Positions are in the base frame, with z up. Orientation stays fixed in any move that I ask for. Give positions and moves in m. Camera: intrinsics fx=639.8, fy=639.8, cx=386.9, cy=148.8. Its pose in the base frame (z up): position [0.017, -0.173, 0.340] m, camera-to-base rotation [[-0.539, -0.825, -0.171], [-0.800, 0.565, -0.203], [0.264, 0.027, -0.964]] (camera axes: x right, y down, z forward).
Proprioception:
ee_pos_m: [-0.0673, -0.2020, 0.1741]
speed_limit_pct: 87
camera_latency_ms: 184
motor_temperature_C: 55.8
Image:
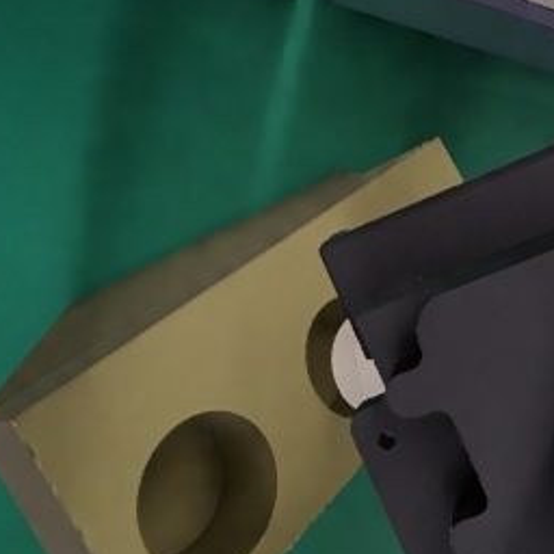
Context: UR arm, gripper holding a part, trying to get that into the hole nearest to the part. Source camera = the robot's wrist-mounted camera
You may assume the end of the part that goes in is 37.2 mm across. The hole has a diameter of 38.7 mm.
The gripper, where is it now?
[-0.0673, -0.2020, 0.1741]

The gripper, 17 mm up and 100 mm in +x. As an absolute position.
[0.0327, -0.2020, 0.1911]
